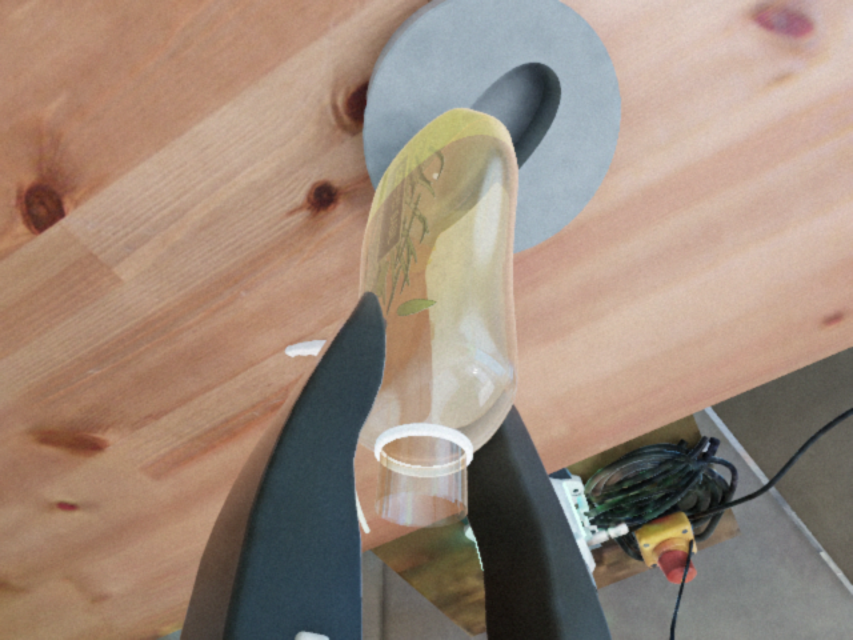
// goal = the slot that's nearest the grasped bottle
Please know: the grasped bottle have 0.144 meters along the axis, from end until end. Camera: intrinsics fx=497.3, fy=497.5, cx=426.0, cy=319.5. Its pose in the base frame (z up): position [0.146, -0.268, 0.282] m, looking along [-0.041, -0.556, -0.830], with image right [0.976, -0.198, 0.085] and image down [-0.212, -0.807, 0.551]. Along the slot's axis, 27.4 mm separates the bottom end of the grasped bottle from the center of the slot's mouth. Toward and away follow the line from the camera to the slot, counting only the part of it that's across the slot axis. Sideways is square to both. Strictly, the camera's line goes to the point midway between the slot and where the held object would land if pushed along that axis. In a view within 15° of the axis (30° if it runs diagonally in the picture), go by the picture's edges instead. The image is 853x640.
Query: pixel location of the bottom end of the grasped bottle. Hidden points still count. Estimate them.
x=436, y=172
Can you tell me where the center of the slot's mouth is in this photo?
x=493, y=142
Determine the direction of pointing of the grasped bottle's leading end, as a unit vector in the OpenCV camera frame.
[0.05, -0.74, 0.67]
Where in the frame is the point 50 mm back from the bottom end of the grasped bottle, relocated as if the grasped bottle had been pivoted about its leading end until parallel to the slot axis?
x=450, y=217
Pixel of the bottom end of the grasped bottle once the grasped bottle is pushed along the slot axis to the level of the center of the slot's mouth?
x=430, y=155
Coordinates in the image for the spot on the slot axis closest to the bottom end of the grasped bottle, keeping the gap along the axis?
x=505, y=158
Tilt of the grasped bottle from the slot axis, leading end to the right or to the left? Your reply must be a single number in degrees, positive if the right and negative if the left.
14
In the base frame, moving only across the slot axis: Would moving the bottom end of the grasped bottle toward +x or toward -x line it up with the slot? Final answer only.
+x
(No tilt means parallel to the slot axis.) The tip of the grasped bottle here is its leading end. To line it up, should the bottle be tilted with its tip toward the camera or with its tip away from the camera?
Tilt it 9° with its tip away from the camera.
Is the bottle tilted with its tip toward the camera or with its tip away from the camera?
It's tilted 9° with its tip toward the camera.
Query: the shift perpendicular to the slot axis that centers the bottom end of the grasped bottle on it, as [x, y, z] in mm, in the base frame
[30.1, -0.7, 0.0]
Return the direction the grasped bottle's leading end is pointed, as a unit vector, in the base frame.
[0.17, 0.22, -0.96]
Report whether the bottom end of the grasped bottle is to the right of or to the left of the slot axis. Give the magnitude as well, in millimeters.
left, 28.3 mm
